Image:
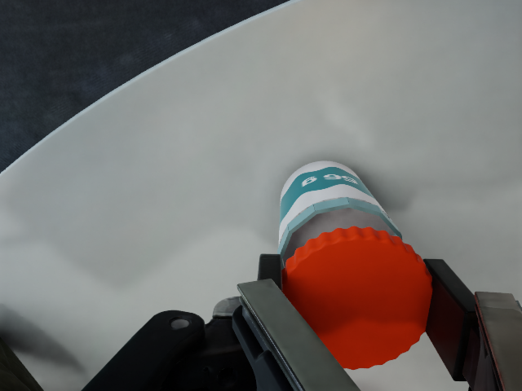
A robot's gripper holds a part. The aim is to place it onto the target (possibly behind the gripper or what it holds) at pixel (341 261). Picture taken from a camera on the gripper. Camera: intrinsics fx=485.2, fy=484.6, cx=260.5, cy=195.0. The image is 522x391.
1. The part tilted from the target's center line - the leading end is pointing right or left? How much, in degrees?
right, 1 deg
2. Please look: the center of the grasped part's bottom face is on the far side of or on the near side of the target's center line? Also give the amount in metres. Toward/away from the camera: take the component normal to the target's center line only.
far side, 0.0043 m
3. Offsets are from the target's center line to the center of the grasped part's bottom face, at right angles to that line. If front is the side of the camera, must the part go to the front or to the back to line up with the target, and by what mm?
To the front, 4.3 mm.
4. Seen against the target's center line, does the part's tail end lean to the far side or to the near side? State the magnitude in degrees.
near side, 4 deg
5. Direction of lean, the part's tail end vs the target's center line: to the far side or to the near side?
near side
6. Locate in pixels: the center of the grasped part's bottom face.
(351, 294)
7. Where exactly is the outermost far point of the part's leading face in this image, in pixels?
(370, 353)
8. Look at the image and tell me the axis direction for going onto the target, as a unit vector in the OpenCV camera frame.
[-0.02, -0.43, 0.90]
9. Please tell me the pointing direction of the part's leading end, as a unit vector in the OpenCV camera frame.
[0.02, -0.37, 0.93]
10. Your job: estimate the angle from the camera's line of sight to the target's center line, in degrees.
35 deg
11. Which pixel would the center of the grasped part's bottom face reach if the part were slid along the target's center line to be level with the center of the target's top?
(344, 270)
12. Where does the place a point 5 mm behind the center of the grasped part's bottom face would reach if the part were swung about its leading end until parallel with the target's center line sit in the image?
(354, 303)
